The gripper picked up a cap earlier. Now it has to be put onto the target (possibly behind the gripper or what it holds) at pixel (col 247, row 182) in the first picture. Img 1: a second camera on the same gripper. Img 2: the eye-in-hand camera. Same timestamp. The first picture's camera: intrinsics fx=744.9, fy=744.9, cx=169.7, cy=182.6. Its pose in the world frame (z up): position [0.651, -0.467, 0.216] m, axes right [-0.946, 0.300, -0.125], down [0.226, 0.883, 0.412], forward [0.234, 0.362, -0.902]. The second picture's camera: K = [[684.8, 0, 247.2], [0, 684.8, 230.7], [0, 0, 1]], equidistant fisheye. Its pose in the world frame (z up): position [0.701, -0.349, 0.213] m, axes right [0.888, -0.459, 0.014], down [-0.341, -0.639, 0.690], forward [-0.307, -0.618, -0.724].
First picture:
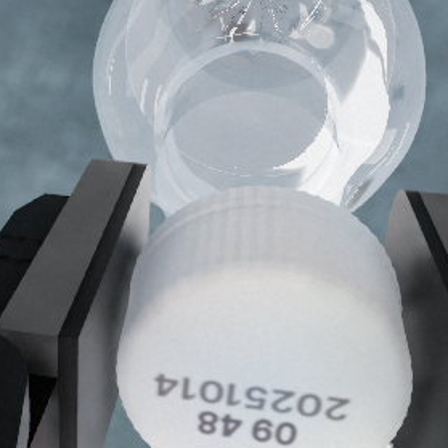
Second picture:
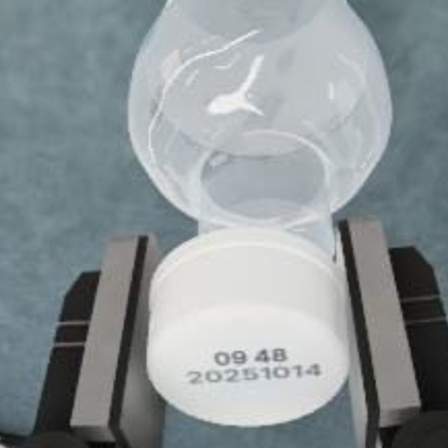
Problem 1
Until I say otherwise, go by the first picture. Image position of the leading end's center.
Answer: (261, 303)
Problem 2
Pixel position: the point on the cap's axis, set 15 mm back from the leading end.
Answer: (260, 393)
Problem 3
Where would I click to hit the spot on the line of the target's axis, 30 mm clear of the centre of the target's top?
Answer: (238, 310)
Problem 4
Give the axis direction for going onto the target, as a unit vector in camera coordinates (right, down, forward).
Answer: [0.12, -0.41, 0.90]
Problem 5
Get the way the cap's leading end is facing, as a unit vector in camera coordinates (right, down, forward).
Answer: [0.12, -0.44, 0.89]
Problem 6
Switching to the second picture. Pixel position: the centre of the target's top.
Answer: (266, 250)
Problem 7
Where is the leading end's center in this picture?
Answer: (247, 298)
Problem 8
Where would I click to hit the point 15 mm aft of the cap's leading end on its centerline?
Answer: (248, 377)
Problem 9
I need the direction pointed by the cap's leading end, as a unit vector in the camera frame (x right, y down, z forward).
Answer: [0.00, -0.67, 0.74]
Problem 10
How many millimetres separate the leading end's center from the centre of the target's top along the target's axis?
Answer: 17.3 mm
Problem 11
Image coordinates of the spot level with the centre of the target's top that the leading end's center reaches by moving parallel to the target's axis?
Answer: (246, 223)
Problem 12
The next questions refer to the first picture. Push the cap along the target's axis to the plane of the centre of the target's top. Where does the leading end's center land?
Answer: (263, 232)
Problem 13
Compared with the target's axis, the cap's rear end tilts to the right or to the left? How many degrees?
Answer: 0°
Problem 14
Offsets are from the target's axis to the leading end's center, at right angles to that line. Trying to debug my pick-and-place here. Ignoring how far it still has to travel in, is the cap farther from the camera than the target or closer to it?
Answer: Farther
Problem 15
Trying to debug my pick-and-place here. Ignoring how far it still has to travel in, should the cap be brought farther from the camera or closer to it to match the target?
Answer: Closer
